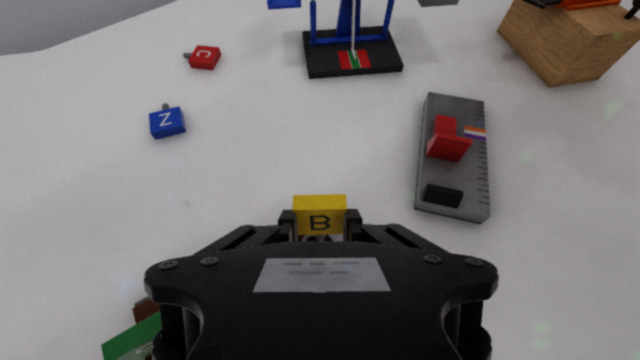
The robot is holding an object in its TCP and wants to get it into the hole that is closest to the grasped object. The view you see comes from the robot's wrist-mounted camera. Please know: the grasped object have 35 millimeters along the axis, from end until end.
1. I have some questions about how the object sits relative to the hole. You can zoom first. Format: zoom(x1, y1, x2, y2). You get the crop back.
zoom(270, 180, 370, 280)
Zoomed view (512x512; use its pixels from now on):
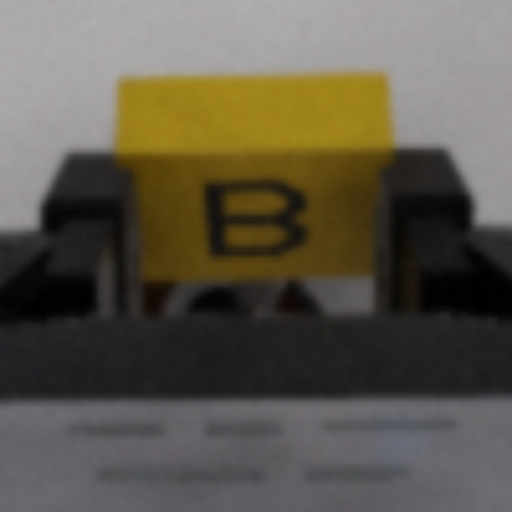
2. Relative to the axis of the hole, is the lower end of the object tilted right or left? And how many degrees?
Right, 1 degree
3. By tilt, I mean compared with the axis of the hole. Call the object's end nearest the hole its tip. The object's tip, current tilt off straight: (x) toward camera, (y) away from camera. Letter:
x
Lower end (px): (258, 294)
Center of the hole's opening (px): (220, 323)
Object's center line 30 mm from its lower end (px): (254, 141)
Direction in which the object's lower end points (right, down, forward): [0.01, 0.65, 0.76]
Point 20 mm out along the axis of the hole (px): (217, 263)
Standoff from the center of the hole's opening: 9.3 mm
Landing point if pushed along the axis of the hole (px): (257, 320)
